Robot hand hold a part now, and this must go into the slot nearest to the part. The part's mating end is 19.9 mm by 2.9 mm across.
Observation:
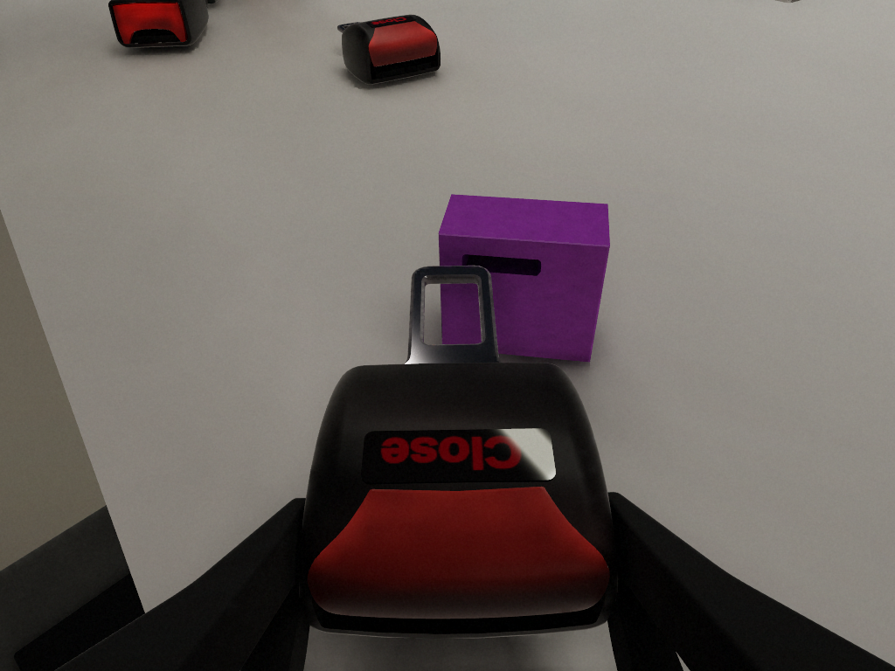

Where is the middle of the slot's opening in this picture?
(501, 265)
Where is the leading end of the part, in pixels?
(451, 268)
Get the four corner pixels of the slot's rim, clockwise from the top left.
(461, 254), (541, 260), (540, 276), (462, 270)
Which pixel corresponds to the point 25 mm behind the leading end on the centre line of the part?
(452, 338)
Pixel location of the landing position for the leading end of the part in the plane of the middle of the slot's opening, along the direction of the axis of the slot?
(461, 231)
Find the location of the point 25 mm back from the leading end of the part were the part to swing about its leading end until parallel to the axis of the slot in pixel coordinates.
(433, 331)
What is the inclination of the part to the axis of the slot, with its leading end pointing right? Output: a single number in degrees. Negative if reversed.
-10
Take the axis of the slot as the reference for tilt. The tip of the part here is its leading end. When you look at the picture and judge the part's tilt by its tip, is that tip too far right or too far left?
The tip is too far left.
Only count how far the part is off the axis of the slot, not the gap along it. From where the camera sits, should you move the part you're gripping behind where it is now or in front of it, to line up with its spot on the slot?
Behind
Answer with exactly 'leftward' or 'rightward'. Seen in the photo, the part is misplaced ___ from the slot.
leftward
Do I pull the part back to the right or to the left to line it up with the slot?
right
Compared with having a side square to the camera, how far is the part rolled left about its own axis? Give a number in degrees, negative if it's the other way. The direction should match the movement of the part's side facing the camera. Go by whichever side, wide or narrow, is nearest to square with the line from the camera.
-1
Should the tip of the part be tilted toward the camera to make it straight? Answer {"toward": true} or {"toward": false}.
{"toward": false}
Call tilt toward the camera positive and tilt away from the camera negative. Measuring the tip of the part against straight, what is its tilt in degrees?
+2°
